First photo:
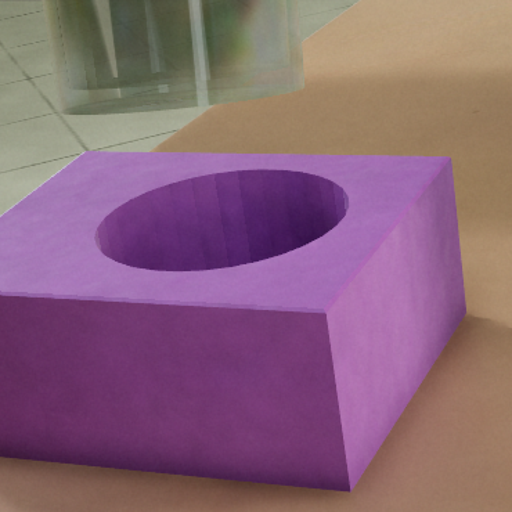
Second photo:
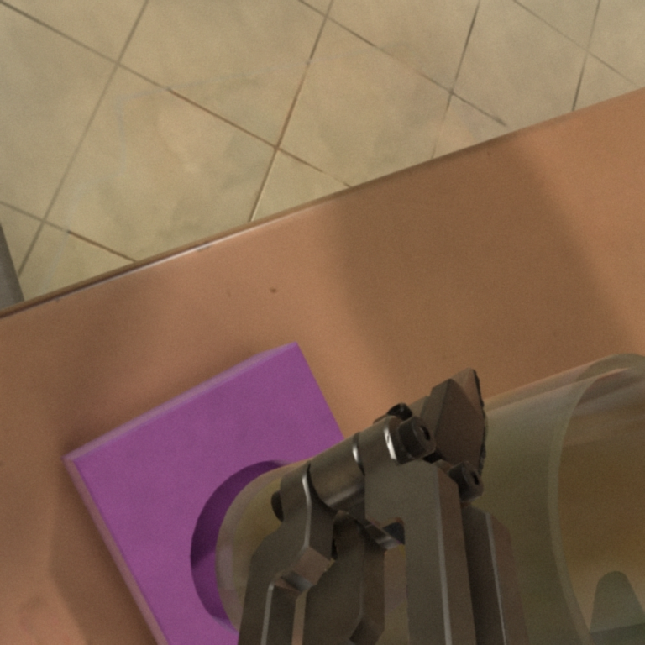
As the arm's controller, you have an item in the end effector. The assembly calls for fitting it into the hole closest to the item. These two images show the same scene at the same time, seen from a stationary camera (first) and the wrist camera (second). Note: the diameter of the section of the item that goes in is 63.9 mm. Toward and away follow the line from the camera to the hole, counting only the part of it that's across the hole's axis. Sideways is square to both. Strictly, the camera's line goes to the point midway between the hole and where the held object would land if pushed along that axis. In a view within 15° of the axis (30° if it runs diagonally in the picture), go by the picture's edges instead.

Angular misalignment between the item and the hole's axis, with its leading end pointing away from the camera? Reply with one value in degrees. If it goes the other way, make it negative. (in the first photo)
-13

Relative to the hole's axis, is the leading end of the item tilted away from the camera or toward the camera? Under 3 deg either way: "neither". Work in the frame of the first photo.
toward

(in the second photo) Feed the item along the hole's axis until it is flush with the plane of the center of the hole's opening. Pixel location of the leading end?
(263, 546)

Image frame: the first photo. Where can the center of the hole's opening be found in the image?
(221, 217)

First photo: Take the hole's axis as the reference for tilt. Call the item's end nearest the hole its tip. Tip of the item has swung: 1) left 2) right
1

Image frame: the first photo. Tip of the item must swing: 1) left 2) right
2

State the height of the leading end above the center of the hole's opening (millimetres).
33.9 mm

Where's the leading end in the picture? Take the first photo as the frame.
(182, 98)

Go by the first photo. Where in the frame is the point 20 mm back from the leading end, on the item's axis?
(173, 18)

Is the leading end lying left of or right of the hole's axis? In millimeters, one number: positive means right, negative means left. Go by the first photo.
-5.1

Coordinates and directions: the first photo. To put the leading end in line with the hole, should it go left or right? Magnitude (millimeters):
right, 5.1 mm

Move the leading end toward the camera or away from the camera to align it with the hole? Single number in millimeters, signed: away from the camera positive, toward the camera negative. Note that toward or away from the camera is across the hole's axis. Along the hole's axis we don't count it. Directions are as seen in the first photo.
+1.7

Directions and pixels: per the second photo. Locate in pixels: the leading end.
(298, 559)

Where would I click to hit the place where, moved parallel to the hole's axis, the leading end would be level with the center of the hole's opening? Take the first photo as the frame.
(202, 222)

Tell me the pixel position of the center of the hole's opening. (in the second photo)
(276, 549)

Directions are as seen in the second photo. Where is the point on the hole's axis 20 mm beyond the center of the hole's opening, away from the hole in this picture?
(296, 556)

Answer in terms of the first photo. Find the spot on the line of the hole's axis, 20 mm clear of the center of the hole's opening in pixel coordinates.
(210, 145)

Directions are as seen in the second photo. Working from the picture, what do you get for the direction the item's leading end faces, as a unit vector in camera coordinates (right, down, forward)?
[-0.56, 0.29, 0.78]

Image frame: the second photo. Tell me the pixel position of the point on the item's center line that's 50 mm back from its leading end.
(392, 553)
